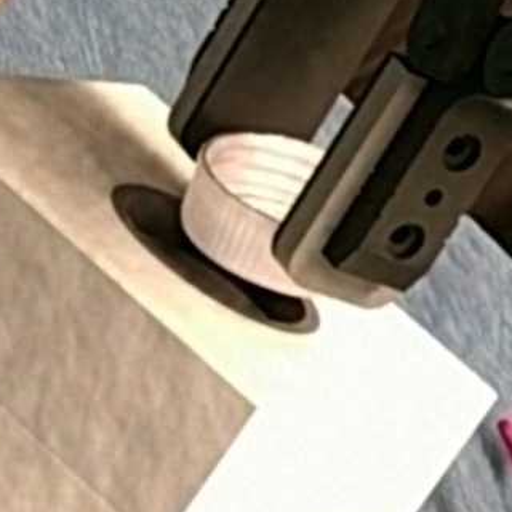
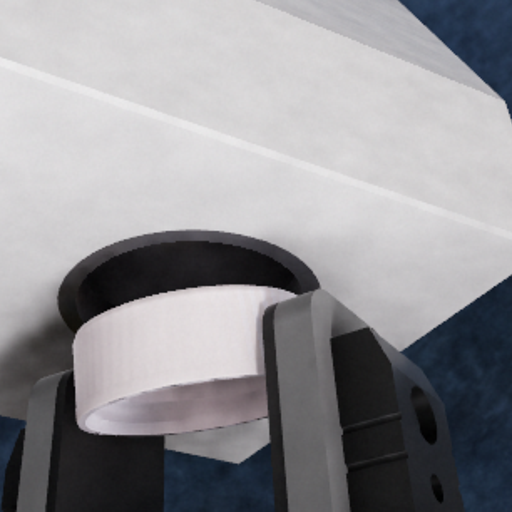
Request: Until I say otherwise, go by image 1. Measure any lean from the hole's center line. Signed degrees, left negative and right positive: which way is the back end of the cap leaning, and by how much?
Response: -12.6°
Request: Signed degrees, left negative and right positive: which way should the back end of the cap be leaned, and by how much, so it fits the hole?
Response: +12.6°
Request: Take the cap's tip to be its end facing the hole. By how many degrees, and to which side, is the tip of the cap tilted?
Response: 12.6° to the right
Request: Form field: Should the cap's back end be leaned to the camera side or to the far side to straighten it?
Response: The back end should be leaned 8.5° to the far side.
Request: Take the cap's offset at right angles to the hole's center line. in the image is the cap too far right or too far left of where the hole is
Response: too far right
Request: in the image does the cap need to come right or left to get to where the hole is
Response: left
